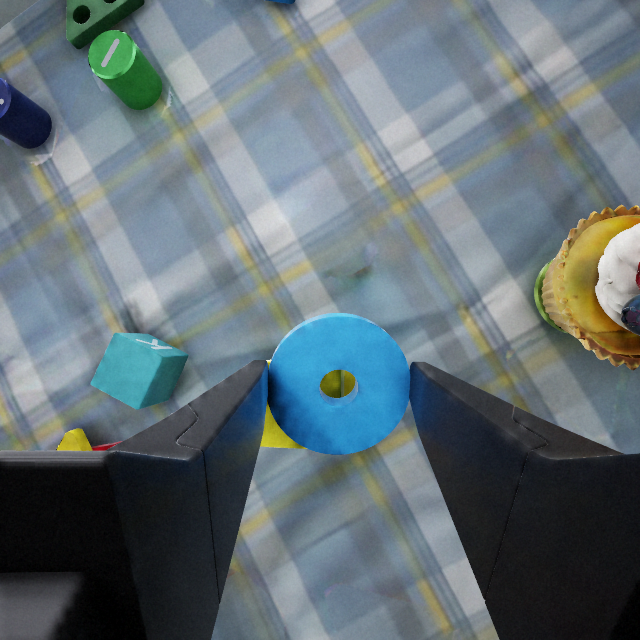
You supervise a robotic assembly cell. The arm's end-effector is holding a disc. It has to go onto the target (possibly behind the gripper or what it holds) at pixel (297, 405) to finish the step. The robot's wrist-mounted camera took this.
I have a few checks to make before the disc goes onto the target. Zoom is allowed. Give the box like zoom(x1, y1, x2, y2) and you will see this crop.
zoom(170, 230, 500, 560)
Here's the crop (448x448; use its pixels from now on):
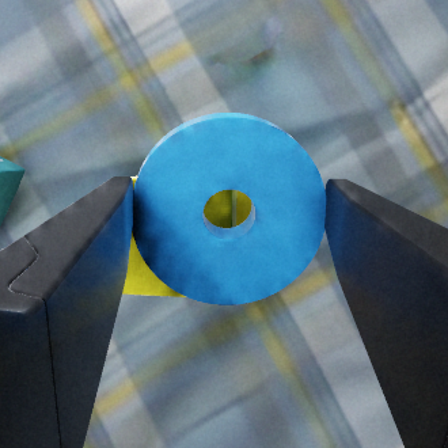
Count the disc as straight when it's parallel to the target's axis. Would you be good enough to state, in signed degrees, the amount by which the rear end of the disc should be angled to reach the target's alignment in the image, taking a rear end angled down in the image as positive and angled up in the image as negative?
-14°
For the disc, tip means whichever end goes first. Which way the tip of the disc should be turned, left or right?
It should be turned to the right.
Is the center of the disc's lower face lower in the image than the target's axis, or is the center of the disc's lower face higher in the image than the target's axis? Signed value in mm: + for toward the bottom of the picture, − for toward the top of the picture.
-10.0
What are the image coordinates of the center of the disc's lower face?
(226, 203)
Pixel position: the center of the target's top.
(173, 238)
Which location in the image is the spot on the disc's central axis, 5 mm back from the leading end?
(228, 211)
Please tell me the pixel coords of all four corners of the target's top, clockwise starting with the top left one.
(118, 177), (234, 182), (230, 301), (113, 294)
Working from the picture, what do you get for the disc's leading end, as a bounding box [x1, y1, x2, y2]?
[133, 112, 318, 288]
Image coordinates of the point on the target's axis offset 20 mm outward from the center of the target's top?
(157, 254)
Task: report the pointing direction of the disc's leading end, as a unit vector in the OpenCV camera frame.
[-0.03, -0.18, 0.98]
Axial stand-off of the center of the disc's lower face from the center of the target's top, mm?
Hard to tell from nearly end-on: about 0 to 11 mm. A look from the side would help.
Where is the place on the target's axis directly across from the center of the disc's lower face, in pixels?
(167, 244)
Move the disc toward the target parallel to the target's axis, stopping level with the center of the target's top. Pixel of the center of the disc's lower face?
(229, 200)
